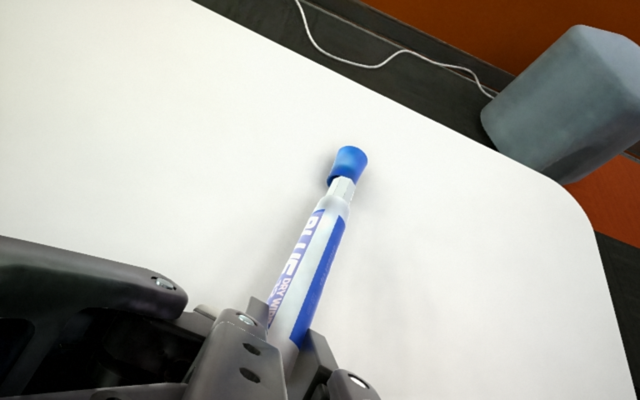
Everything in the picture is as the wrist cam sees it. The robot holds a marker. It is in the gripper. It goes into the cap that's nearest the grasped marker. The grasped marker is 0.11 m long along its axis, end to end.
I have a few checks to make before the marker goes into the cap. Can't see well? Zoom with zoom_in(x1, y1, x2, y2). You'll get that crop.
zoom_in(270, 130, 430, 290)
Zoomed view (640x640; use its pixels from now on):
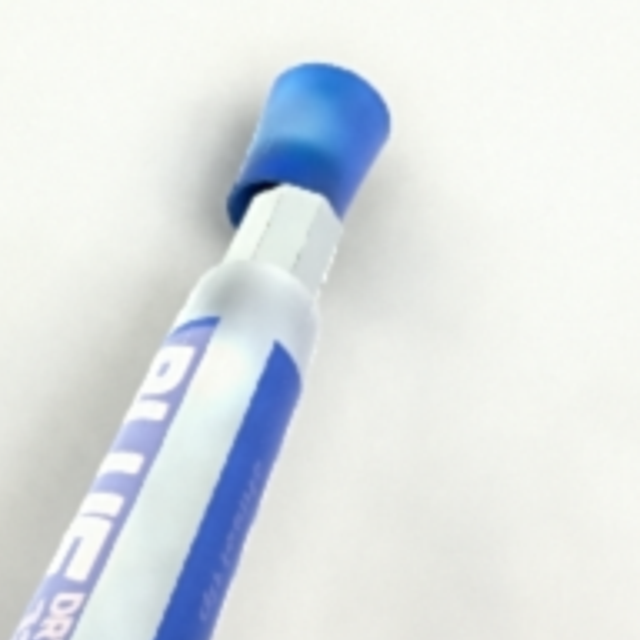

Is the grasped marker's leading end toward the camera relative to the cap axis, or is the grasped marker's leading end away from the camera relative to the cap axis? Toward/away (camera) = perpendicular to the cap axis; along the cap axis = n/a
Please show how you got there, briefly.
Leading end at (294, 226), cap at (280, 219)
Gap along the axis ≈ 9.2 mm
Pushed straight in, it lands at (315, 179)
Its miss has a component of 51.4 px toward the camera
Scale that way ≈ 5.02 px/mm
Offset = 51.4 / 5.02 = 10.2 mm
Final answer: toward

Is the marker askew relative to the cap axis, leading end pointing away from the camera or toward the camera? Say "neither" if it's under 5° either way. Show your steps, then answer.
If it were straight, the marker would be seen about 48° from end-on
It's seen about 37° from end-on
Its back end leans 48 - 37 = 11° toward the camera, so its leading end points away from the camera
Final answer: away

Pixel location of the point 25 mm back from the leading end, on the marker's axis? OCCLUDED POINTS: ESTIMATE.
(242, 345)

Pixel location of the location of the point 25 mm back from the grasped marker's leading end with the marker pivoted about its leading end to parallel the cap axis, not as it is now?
(230, 369)

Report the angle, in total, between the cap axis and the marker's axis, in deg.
11
